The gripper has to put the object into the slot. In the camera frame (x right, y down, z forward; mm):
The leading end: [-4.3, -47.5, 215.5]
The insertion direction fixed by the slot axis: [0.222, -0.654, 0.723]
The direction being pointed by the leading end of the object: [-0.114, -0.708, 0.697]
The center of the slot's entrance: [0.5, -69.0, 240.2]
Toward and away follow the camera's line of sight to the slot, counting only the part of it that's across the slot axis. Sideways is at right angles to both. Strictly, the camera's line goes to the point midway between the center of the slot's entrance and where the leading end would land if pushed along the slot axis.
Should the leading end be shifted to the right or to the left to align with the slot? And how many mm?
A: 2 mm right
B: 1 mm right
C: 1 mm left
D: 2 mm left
D
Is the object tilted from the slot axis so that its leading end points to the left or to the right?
Left
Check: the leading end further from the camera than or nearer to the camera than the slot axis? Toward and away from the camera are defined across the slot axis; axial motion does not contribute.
Nearer
